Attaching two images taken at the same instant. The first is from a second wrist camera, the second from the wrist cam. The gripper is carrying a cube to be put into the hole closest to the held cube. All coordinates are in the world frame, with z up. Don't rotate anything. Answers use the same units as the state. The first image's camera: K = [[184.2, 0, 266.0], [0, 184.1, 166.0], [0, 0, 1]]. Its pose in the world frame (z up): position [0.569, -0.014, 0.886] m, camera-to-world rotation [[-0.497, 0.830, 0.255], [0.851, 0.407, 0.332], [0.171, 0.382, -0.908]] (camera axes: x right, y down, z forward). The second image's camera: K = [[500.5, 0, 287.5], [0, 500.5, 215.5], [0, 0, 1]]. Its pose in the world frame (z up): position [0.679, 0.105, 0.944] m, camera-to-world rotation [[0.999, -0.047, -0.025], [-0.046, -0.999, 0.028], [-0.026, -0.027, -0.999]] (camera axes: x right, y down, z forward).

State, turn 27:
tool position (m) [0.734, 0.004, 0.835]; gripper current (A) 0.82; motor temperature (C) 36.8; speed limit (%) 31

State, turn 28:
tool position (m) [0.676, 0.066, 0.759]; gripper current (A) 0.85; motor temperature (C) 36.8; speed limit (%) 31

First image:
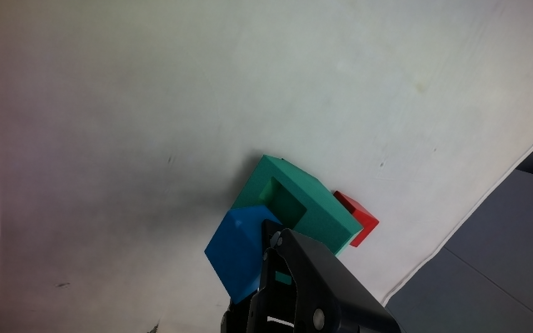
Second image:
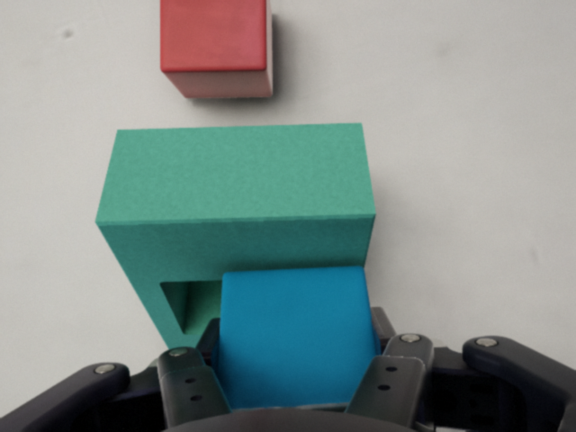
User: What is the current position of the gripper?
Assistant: [0.676, 0.066, 0.759]
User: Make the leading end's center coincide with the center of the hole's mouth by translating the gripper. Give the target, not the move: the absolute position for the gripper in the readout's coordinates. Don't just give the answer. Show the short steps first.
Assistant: Now at [0.676, 0.066, 0.759]
Move by [-0.026, -0.004, -0.013]
x: 0.676 - 0.026 = 0.650
y: 0.066 - 0.004 = 0.062
z: 0.759 - 0.013 = 0.746
Answer: [0.650, 0.062, 0.746]
